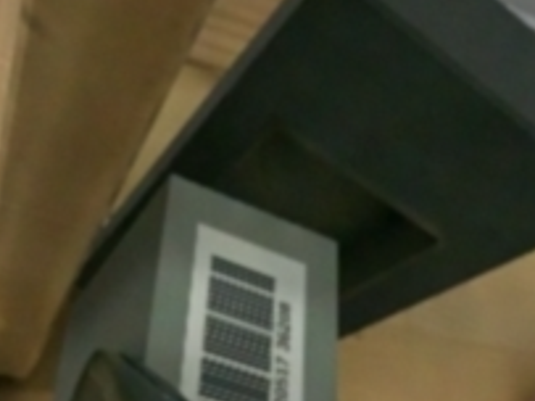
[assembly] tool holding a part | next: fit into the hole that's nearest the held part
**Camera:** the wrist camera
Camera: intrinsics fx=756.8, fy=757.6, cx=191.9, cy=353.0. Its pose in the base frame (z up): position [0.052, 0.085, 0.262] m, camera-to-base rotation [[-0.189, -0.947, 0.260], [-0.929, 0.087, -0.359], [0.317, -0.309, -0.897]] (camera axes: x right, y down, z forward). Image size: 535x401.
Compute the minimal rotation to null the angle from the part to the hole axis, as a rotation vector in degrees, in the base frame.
[-5, -7, -15]
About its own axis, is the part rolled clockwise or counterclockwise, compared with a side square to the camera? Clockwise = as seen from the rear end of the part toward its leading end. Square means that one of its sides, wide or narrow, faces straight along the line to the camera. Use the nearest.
clockwise
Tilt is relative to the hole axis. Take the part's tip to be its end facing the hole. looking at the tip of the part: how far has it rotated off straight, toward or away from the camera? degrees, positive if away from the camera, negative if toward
+7°
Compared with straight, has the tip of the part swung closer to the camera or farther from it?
farther
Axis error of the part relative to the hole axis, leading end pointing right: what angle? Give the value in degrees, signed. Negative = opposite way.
-16
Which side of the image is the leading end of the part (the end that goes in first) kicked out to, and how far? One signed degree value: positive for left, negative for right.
16°
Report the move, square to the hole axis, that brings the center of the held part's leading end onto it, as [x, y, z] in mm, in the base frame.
[-7.8, -11.1, 2.9]
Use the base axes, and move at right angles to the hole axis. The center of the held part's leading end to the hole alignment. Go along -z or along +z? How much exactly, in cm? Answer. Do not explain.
+z, 0.29 cm
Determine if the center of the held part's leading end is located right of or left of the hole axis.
left
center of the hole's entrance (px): (282, 241)
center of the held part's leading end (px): (192, 277)
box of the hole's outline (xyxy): [157, 122, 440, 325]
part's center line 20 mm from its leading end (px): (183, 362)
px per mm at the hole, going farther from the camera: 2.8
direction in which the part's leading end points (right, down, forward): [0.09, -0.86, 0.50]
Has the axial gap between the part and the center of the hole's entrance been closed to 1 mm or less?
no
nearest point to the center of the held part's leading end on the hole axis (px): (255, 304)
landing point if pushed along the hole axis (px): (221, 216)
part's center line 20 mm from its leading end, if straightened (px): (153, 359)
